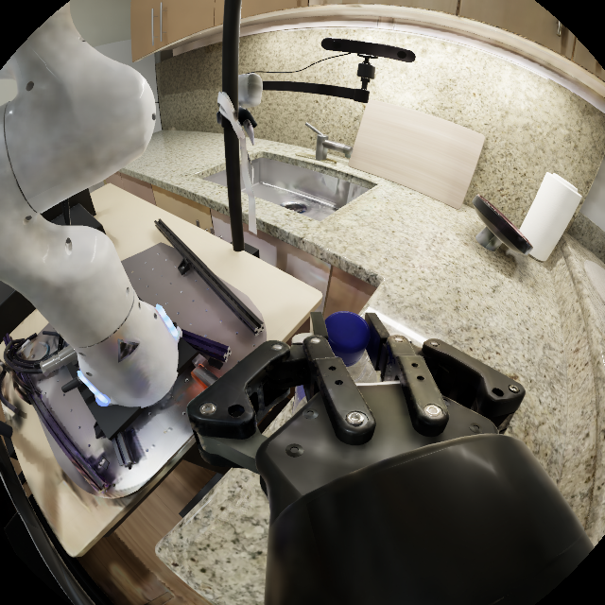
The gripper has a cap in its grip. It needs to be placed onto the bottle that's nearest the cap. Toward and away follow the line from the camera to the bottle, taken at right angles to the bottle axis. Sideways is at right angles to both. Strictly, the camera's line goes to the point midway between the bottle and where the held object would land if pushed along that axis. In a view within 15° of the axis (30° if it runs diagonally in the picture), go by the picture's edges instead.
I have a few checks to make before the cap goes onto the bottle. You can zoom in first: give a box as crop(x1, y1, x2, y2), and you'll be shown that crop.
crop(280, 290, 380, 390)
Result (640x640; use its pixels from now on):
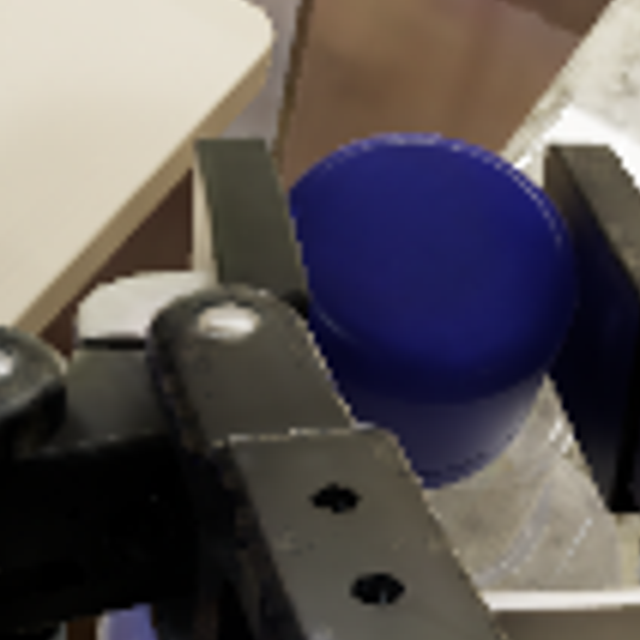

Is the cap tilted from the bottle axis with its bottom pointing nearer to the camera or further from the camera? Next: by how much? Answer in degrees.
Further, 2°

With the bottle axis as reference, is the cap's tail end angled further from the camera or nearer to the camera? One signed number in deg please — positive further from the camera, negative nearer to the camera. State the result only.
-2

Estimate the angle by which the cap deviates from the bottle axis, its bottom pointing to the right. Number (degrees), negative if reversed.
0
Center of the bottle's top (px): [465, 385]
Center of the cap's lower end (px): [393, 364]
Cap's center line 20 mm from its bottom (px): [426, 257]
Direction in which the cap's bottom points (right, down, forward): [-0.03, 0.64, 0.77]
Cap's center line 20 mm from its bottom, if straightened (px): [430, 251]
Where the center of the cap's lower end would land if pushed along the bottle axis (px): [388, 381]
